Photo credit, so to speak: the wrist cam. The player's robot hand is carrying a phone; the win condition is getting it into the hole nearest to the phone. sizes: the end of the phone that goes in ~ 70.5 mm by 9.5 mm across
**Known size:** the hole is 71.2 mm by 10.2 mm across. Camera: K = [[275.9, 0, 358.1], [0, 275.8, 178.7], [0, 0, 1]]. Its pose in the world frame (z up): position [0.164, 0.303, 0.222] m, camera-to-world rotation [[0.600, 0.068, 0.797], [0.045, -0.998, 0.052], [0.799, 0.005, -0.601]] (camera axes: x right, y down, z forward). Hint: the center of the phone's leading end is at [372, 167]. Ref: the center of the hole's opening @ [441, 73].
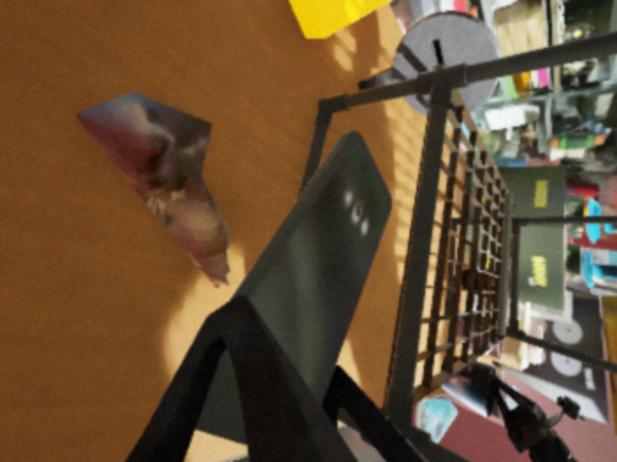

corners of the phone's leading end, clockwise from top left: [348, 132], [360, 130], [393, 197], [382, 198]
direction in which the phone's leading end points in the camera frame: [0.35, -0.68, 0.65]
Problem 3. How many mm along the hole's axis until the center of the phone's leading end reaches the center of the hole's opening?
Hard to tell from this far: probably 153 to 188 mm. A closer look would help.
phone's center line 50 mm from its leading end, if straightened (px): [334, 219]
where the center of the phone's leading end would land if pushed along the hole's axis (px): [442, 69]
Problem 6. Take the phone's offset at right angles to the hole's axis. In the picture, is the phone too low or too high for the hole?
It's too high in the picture.
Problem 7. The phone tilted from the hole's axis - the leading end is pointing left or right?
left
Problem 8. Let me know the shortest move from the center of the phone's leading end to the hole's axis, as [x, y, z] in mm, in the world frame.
[2.6, -2.8, -2.5]
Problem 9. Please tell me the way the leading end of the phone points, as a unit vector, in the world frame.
[0.68, 0.73, -0.11]
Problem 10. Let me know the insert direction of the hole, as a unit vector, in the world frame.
[0.73, 0.68, 0.00]
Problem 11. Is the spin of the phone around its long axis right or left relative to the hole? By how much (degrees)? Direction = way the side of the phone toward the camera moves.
0 degrees
